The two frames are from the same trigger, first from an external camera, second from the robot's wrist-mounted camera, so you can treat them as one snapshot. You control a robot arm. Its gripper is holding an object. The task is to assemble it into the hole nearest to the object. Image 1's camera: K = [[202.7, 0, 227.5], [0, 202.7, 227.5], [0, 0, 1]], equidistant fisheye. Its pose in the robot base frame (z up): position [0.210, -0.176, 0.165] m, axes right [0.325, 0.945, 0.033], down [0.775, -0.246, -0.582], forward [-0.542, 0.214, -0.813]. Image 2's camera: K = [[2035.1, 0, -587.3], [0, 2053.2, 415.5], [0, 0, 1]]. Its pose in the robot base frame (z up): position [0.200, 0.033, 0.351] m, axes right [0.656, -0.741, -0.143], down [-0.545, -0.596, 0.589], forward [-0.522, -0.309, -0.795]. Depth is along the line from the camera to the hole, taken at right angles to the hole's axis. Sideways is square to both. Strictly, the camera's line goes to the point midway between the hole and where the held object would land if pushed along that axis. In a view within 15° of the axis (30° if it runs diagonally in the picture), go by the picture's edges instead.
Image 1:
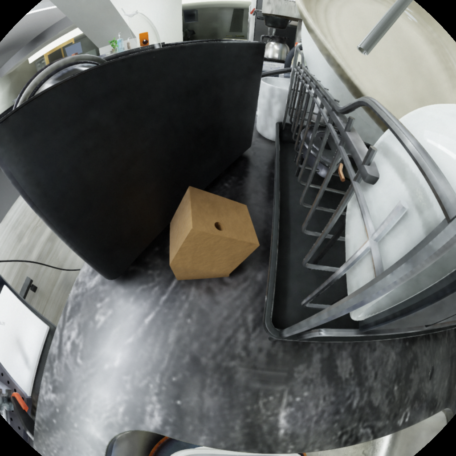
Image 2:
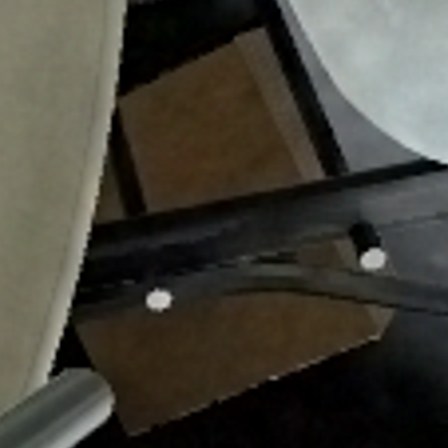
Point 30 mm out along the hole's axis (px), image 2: (247, 270)
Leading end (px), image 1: (362, 50)
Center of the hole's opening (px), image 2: (275, 242)
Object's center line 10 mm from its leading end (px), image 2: (54, 417)
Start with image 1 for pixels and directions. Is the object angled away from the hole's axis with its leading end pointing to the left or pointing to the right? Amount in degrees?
Unclear from this view: probably between 6.0° left and 24.0° right. I'd look again from closer, or from another side.
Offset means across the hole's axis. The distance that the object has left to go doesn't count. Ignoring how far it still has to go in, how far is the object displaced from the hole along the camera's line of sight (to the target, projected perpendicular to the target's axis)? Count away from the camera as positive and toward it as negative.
+2 mm
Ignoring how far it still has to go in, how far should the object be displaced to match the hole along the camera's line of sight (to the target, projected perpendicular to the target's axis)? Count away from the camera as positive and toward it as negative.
-2 mm
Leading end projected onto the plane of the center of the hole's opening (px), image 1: (222, 226)
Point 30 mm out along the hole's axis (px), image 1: (244, 193)
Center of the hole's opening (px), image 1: (219, 226)
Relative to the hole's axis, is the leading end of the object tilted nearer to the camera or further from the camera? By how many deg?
Can't tell exactly from this view: probably between 14.0° nearer and 16.0° further. A closer look or another angle would help.
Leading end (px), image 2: (80, 399)
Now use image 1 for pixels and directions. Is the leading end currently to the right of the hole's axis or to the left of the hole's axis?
Right
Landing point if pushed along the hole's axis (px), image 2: (265, 228)
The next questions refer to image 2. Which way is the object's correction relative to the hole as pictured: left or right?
Right
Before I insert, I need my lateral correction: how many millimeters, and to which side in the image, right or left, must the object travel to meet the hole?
2 mm, right
